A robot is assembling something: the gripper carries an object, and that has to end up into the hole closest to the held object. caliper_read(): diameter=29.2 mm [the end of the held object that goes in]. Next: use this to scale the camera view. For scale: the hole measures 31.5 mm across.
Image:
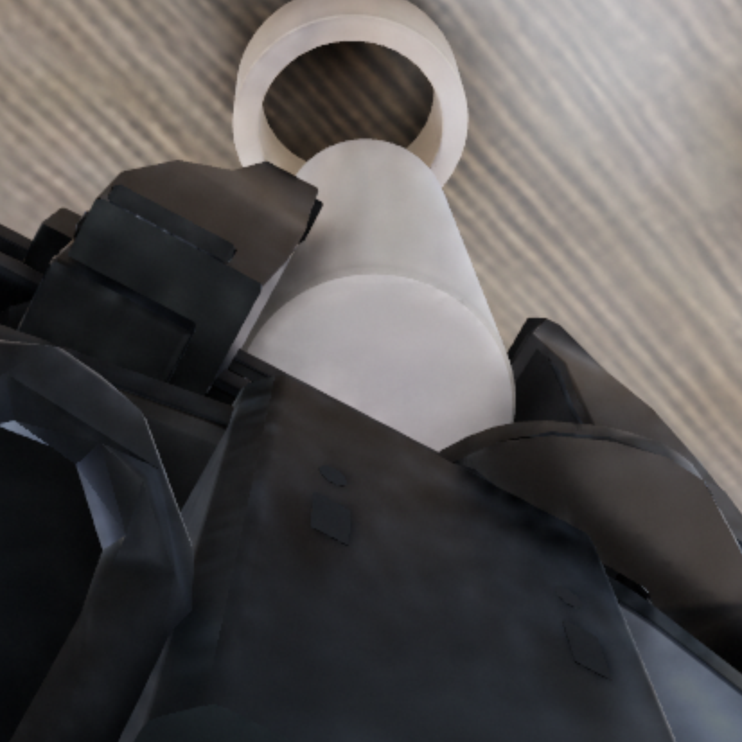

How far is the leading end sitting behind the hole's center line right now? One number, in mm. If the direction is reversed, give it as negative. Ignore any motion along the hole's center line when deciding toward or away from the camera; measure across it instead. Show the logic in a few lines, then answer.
Leading end at (364, 221), hole at (350, 129)
Gap along the axis ≈ 5.8 mm
Pushed straight in, it lands at (363, 205)
Its miss has a component of 76.9 px away from the viewer
Scale that way ≈ 5.05 px/mm
Offset = 76.9 / 5.05 = 15.2 mm
Answer: 15.2
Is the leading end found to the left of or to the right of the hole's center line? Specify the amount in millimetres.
Right, 1.1 mm
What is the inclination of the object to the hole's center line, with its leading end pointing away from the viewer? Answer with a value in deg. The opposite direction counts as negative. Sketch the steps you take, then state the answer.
If it were straight, the object would be seen about 30° from end-on
It's seen about 12° from end-on
Its tail end leans 30 - 12 = 18° toward the viewer, so its leading end points away from the viewer
Answer: 18
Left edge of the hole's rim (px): (258, 137)
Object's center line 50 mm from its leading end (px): (369, 299)
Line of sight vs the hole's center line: 26°
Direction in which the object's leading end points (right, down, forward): [0.04, -0.26, 0.97]
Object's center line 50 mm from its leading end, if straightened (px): (380, 402)
